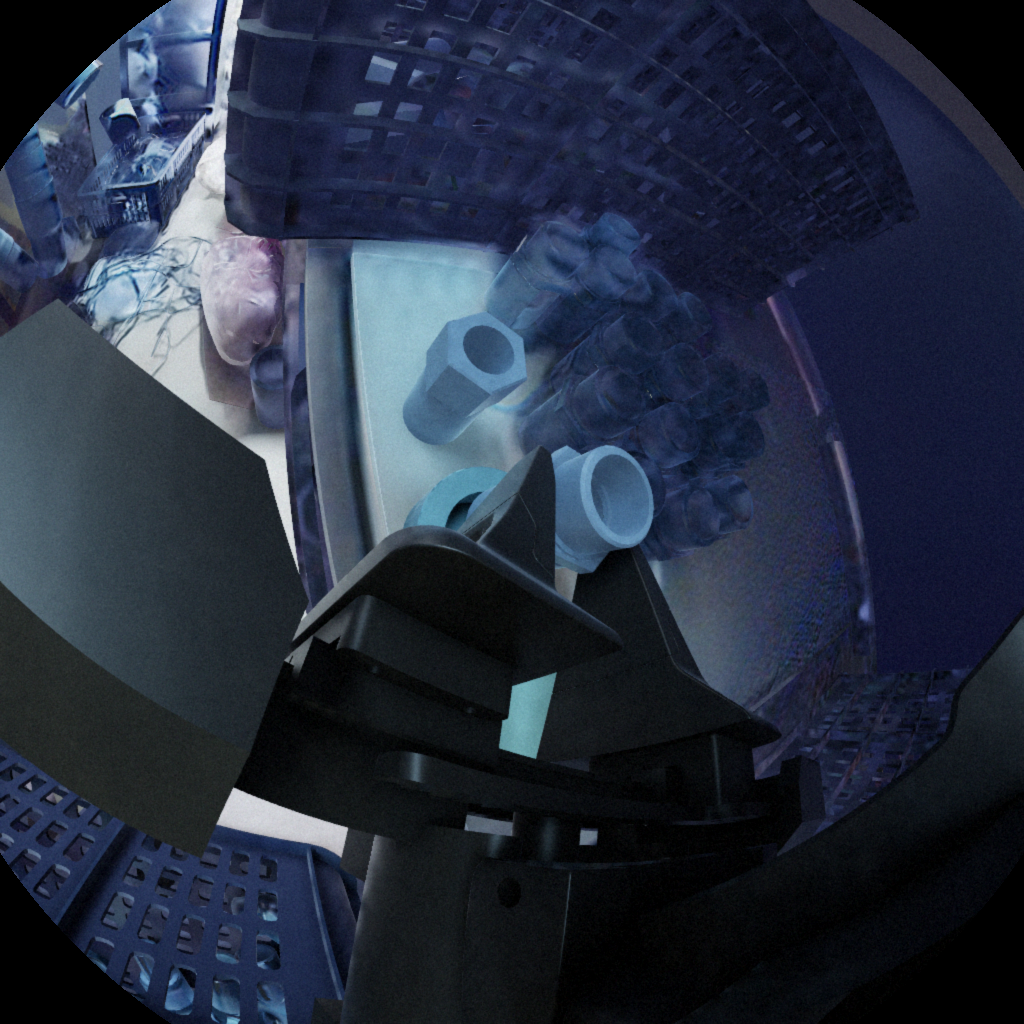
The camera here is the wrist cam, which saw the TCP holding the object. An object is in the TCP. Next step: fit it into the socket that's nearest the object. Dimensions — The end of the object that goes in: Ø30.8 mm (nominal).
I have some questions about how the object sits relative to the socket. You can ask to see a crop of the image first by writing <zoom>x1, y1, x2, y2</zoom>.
<zoom>380, 380, 650, 650</zoom>
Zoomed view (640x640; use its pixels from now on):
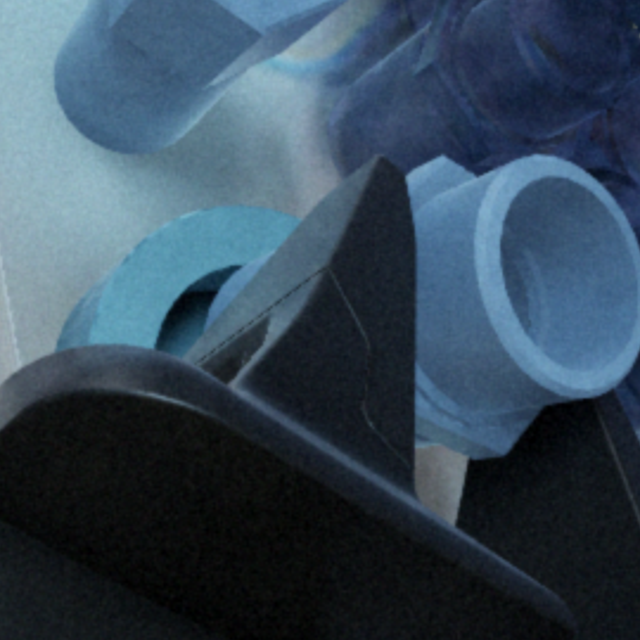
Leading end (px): [295, 358]
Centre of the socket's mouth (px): [260, 374]
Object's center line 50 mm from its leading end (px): [535, 284]
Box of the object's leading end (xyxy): [199, 255, 380, 463]
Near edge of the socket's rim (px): [159, 410]
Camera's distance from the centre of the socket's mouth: 15.1 cm
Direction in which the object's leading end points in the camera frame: [-0.53, 0.19, 0.83]

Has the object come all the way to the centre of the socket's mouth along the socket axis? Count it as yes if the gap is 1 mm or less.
No
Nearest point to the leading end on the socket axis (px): [276, 368]
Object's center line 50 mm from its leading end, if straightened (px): [507, 279]
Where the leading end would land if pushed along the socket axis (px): [278, 364]

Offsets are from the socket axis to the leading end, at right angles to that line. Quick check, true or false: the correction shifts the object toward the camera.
True

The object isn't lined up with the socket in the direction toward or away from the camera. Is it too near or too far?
Too far

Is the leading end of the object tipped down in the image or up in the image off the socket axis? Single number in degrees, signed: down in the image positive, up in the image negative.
-2

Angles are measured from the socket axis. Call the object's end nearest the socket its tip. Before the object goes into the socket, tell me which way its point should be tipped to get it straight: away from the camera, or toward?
Away
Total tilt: 5°
